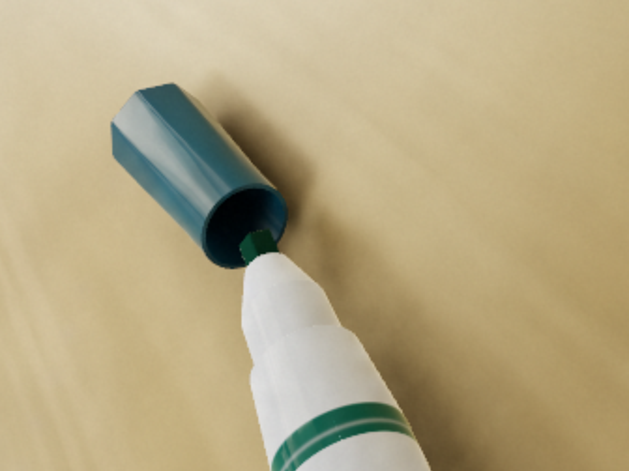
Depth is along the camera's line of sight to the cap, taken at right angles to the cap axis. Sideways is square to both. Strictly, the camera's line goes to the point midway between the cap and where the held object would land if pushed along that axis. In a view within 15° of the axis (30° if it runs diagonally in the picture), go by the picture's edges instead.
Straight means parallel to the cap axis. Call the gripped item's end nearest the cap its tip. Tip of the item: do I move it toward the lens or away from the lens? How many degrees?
Away from the lens, 5°
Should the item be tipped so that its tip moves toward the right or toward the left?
Its tip should move toward the left.
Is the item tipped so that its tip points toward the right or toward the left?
Its tip points toward the right.
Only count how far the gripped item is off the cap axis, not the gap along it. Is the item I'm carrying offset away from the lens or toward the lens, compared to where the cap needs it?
It's offset toward the lens.
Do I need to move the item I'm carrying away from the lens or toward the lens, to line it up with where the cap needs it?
I need to move it away from the lens.
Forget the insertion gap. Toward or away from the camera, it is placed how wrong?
Too much toward the camera
